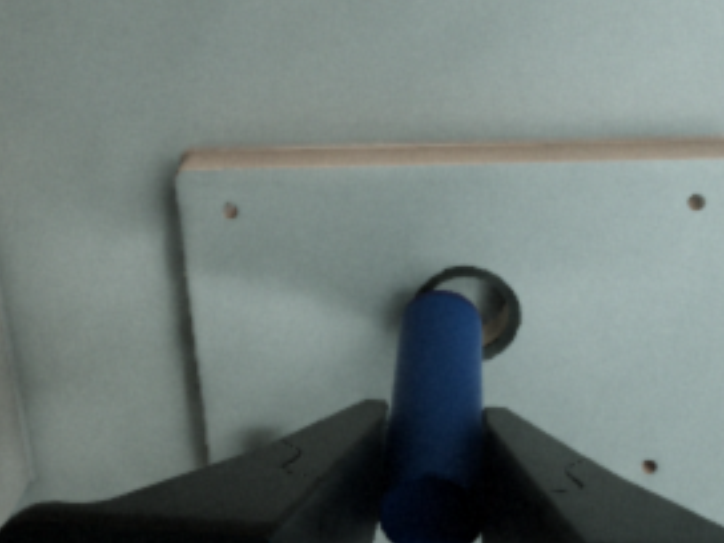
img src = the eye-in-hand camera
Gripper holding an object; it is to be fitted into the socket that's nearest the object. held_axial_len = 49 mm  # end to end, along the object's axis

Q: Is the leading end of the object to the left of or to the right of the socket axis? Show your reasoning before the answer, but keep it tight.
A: Leading end at (440, 324), socket at (465, 314)
Gap along the axis ≈ 5.3 mm
Pushed straight in, it lands at (441, 308)
Its miss has a component of 24.5 px left
Scale that way ≈ 5.01 px/mm
Offset = 24.5 / 5.01 = 4.9 mm
So: Left
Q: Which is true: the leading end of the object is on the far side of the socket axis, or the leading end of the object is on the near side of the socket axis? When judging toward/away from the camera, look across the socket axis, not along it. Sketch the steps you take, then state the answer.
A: Leading end at (440, 324), socket at (465, 314)
Gap along the axis ≈ 5.3 mm
Pushed straight in, it lands at (441, 308)
Its miss has a component of 5.1 px to the near side
Scale that way ≈ 4.36 px/mm
Offset = 5.1 / 4.36 = 1.2 mm
So: Near side
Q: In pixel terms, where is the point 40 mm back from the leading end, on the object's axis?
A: (432, 473)
